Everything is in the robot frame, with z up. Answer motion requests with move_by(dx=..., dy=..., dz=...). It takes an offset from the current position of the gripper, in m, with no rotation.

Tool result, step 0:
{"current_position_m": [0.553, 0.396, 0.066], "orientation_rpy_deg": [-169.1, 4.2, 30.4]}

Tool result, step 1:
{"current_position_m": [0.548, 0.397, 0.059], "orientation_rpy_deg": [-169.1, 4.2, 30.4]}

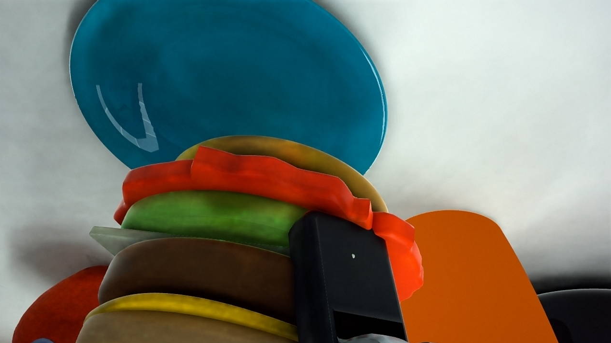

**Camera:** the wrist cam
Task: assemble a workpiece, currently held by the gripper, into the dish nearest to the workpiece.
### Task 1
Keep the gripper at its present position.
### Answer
move_by(dx=0.000, dy=0.000, dz=0.000)

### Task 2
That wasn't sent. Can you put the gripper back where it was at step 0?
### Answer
move_by(dx=0.005, dy=-0.001, dz=0.007)
